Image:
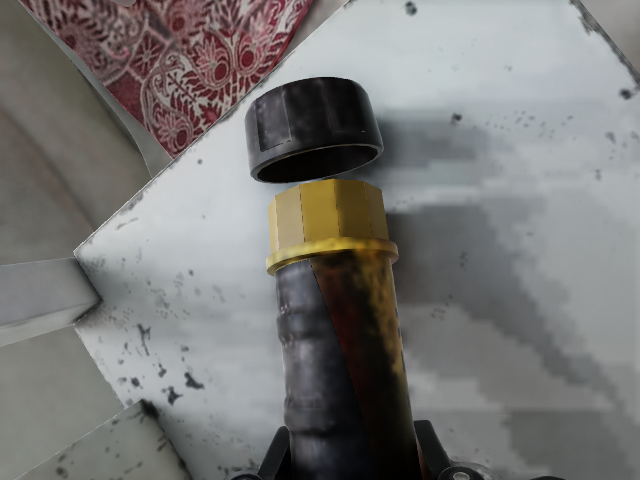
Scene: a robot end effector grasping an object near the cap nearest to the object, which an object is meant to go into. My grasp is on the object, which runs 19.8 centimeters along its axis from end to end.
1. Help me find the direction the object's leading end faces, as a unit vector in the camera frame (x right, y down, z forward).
[-0.10, -0.95, 0.28]
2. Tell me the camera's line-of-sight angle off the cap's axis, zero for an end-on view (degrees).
77°
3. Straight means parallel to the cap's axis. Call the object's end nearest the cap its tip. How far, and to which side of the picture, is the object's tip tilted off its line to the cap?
5° to the right
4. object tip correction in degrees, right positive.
-5
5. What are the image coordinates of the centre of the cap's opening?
(317, 166)
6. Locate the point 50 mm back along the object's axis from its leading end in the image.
(340, 330)
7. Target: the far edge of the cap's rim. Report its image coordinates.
(319, 177)
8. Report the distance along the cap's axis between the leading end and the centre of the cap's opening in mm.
14.4 mm
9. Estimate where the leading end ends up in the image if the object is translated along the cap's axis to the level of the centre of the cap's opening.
(318, 169)
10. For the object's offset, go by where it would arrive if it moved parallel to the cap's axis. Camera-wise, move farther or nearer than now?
Nearer
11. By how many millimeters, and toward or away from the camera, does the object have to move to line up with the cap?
5.6 mm toward the camera.
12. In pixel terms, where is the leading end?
(325, 203)
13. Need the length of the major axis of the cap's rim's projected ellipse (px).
122 px
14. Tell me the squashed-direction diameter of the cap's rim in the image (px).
28 px
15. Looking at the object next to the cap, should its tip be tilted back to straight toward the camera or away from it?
Its tip should be tilted back toward the camera.
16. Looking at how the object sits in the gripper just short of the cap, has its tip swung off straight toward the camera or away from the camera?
Its tip has swung 14° away from the camera.
